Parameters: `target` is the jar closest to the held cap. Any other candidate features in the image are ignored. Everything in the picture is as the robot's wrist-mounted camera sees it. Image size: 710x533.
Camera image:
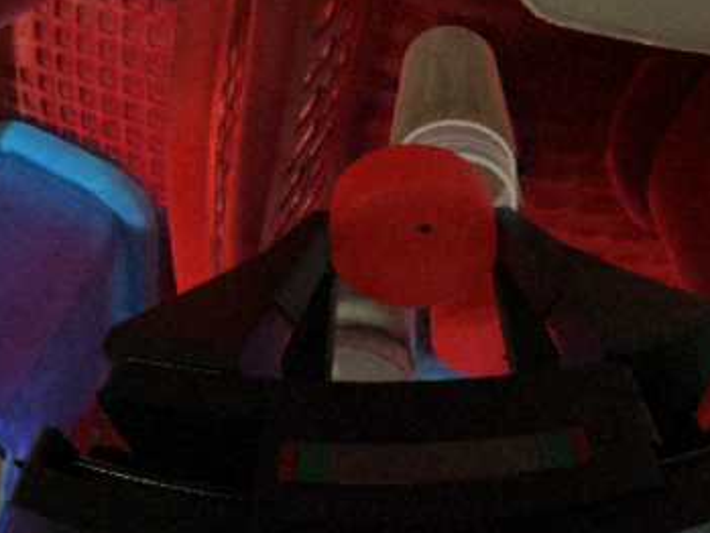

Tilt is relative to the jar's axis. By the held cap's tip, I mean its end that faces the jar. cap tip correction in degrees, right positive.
4
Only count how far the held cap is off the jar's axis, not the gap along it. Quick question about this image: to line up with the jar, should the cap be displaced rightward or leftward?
It should be displaced rightward.
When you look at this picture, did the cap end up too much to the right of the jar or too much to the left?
left
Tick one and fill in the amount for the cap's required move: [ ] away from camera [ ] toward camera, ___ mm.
Away from camera, 1.3 mm
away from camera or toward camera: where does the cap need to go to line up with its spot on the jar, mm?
away from camera, 1.3 mm
